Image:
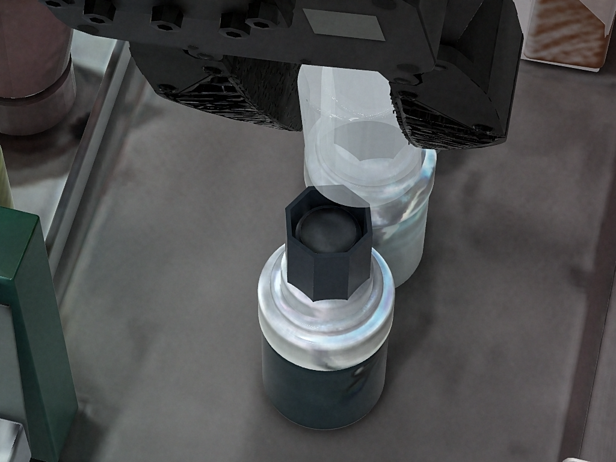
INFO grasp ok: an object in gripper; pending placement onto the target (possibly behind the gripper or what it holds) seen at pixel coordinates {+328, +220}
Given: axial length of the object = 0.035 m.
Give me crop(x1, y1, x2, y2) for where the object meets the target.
crop(170, 0, 490, 320)
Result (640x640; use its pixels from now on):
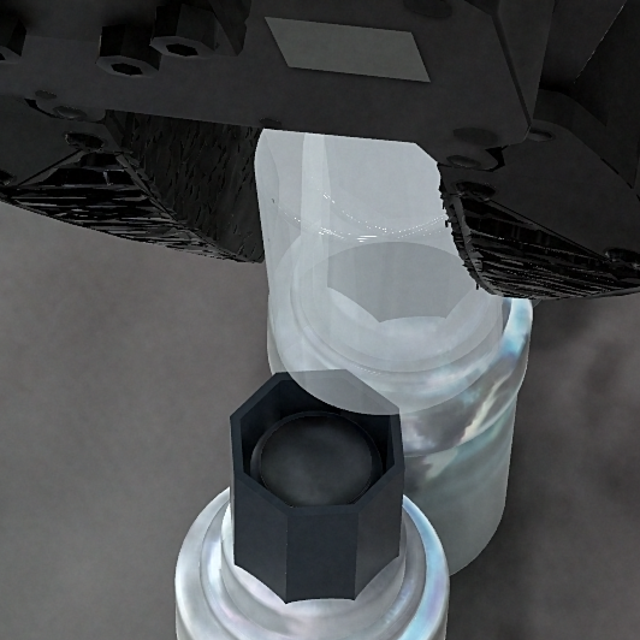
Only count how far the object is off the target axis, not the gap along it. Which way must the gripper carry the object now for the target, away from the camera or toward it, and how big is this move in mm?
Toward the camera, 7.0 mm.
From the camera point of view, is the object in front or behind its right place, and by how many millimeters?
Behind, 7.0 mm
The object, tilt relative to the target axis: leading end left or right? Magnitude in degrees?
5° right
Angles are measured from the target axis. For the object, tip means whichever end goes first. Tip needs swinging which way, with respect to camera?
Away from the camera.
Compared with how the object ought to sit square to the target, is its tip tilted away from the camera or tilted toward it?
Toward it
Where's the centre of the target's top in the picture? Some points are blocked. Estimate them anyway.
(316, 441)
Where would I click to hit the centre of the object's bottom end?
(388, 326)
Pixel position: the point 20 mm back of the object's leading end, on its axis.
(380, 229)
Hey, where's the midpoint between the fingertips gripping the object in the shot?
(388, 245)
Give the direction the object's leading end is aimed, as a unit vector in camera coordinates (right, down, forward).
[0.08, 0.62, 0.78]
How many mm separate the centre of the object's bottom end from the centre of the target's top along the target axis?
19.3 mm
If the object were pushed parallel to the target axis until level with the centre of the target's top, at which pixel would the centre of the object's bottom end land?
(384, 403)
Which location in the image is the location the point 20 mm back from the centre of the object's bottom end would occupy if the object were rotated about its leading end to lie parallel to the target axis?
(393, 242)
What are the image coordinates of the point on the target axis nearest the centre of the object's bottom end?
(319, 365)
